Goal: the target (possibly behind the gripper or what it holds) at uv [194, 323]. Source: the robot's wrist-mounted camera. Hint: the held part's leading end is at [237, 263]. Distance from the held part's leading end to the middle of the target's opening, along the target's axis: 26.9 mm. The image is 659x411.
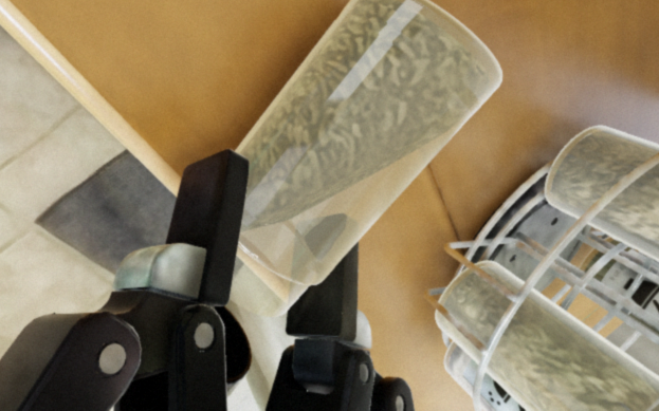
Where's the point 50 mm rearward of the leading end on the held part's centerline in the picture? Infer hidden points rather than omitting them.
[344, 136]
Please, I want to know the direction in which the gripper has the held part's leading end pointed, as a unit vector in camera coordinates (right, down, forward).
[-0.60, 0.77, 0.22]
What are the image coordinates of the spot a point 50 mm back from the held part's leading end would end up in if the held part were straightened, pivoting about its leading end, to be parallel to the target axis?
[334, 128]
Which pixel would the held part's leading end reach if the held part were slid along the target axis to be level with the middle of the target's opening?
[191, 329]
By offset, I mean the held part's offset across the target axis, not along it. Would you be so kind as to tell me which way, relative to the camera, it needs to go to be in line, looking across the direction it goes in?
Away from the camera
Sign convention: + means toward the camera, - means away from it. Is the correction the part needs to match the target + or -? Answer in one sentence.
The correction is -.
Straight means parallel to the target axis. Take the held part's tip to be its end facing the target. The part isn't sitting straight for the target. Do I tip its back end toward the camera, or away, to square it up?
Away
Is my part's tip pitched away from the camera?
Yes.
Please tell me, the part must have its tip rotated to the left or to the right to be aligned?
To the right.
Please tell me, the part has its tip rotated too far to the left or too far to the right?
Too far to the left.
